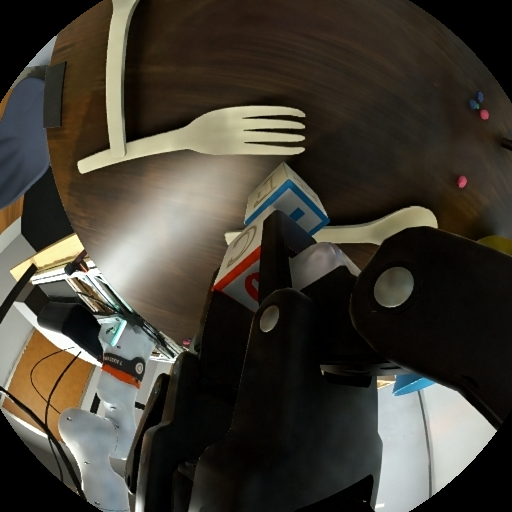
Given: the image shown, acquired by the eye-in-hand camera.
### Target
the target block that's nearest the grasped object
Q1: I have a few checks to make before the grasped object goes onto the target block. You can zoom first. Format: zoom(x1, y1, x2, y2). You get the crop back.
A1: zoom(170, 130, 340, 300)
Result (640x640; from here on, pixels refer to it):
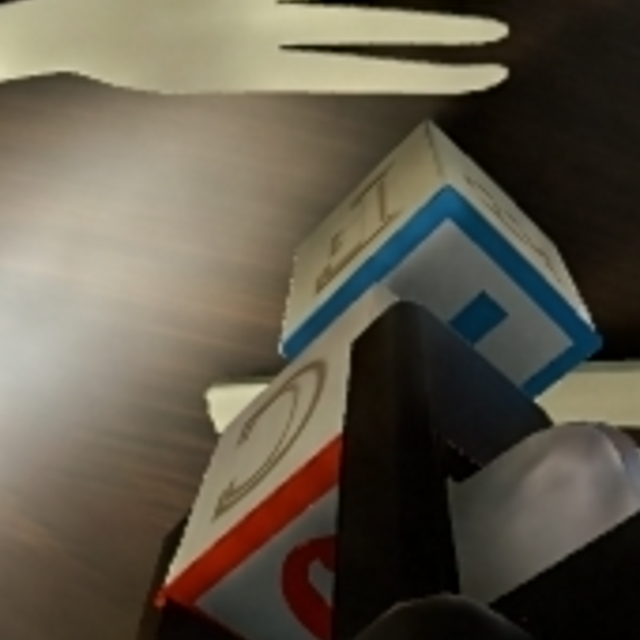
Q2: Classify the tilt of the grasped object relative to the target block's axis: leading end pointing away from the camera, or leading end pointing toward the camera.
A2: Away
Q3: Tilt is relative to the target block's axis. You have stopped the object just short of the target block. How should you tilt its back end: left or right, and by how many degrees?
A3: Right, 3°
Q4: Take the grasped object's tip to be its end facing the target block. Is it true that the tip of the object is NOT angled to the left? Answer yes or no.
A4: yes
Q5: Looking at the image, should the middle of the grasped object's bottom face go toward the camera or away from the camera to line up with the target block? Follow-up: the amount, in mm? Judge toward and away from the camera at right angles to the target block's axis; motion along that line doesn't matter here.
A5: Toward, 10 mm
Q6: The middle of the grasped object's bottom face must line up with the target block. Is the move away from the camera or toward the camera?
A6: Toward
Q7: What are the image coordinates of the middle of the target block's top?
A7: (443, 348)
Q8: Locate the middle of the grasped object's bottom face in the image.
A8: (385, 434)
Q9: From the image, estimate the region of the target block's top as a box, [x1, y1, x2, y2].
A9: [272, 183, 611, 479]
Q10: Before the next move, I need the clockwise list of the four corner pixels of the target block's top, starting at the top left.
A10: (272, 354), (448, 183), (611, 345), (437, 479)
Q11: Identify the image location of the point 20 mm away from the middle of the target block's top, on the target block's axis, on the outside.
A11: (454, 454)
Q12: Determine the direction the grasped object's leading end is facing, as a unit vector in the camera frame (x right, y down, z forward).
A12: [0.13, -0.59, 0.80]
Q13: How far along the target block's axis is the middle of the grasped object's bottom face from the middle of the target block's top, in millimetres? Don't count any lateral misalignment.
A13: 3 mm
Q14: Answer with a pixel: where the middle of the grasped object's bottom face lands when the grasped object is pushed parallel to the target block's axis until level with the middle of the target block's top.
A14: (385, 417)
